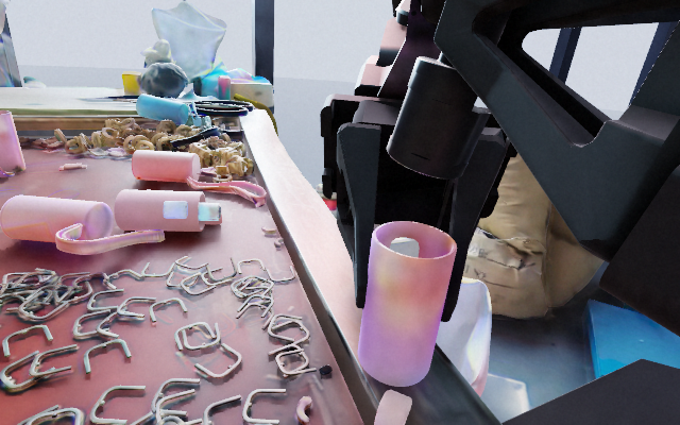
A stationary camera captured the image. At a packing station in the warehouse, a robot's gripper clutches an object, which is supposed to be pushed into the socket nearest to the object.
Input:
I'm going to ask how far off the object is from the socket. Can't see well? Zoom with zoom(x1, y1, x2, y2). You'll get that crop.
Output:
zoom(290, 50, 540, 300)
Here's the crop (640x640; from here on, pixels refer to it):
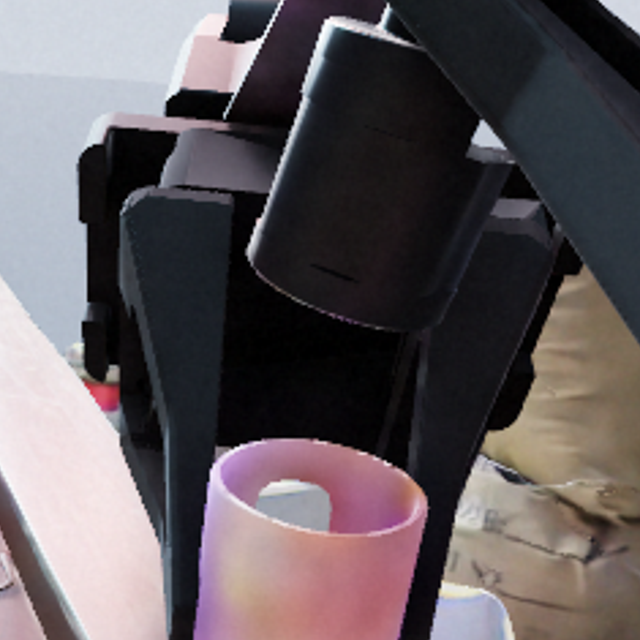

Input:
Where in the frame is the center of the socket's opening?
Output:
[318, 483]

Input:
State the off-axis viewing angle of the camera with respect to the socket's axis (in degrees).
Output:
64.2 degrees

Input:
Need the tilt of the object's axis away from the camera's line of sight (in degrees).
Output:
73.7 degrees

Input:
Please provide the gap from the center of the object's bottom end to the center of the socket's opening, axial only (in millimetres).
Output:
28.8 mm

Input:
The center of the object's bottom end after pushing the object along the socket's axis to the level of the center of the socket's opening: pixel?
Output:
[309, 478]

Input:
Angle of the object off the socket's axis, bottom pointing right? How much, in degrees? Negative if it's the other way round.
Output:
-11.5

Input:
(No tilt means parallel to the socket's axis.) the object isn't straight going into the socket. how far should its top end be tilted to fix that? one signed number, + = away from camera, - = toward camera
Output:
+2.2°
